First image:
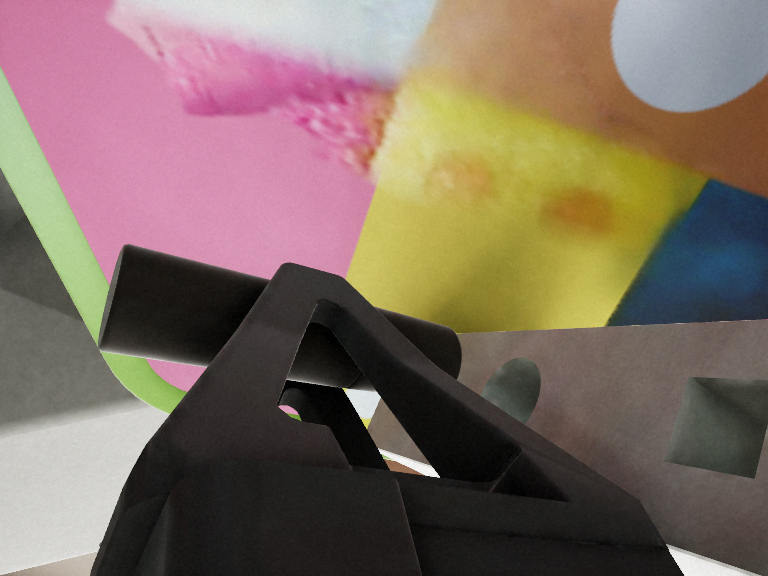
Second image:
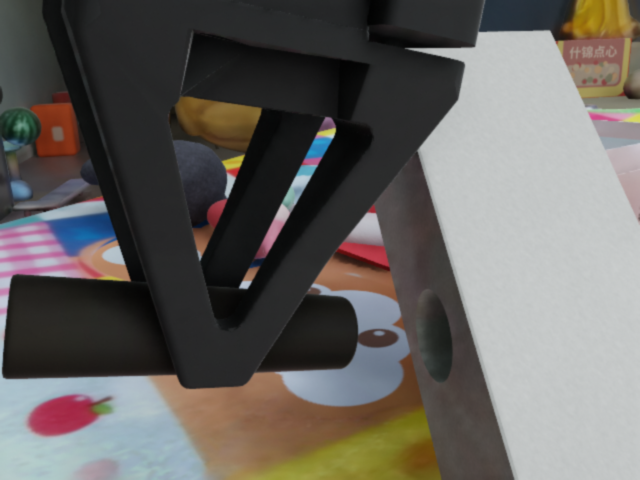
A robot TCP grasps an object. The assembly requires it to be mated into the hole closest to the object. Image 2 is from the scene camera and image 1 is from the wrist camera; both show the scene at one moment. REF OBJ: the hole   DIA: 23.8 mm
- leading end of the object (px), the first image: (441, 363)
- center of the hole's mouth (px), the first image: (506, 398)
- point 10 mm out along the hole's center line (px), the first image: (477, 382)
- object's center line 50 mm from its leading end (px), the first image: (238, 322)
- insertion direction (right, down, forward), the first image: [0.81, 0.48, 0.34]
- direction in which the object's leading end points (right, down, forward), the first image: [0.87, 0.22, 0.44]
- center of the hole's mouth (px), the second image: (432, 335)
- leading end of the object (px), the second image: (342, 332)
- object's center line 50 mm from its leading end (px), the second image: (135, 328)
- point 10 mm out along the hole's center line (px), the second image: (395, 340)
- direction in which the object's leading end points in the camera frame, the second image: [0.90, 0.08, 0.42]
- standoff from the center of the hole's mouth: 23.6 mm
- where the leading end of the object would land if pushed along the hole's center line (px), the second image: (431, 321)
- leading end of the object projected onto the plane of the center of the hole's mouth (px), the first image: (513, 404)
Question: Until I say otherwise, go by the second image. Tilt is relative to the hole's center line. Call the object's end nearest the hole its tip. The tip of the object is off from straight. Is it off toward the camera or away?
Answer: away
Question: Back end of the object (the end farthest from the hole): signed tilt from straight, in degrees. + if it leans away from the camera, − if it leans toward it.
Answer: -15°
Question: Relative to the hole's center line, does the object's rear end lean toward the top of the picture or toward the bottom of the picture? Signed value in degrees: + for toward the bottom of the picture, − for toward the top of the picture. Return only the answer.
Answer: -7
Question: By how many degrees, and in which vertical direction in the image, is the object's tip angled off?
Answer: 7° down
